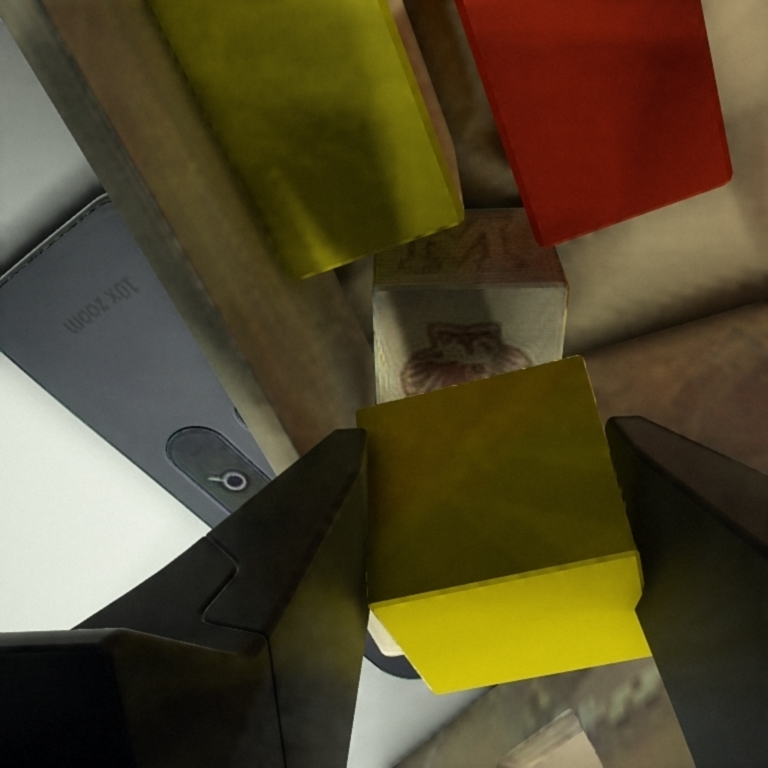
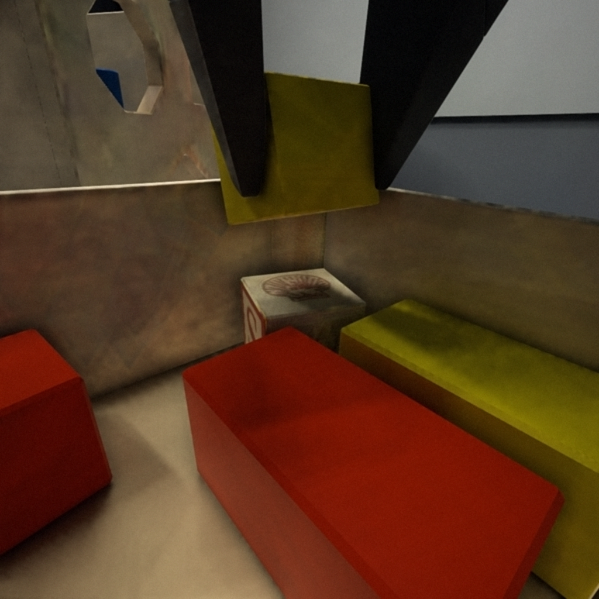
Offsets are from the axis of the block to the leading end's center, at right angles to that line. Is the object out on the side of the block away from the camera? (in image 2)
No
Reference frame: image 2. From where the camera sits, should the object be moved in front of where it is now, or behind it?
behind
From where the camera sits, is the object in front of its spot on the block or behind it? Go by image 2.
in front
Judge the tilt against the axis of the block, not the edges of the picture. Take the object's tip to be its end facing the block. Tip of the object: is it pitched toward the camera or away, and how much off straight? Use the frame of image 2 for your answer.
Toward, 12.5°
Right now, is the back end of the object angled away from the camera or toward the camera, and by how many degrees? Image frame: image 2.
Away from the camera, 12.5 degrees
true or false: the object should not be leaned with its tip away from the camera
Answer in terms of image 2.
false
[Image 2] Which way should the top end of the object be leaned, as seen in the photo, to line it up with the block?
Right
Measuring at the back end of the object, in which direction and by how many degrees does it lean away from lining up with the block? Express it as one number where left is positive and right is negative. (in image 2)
+9.2°
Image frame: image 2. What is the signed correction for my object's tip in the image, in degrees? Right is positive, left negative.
-9.2°
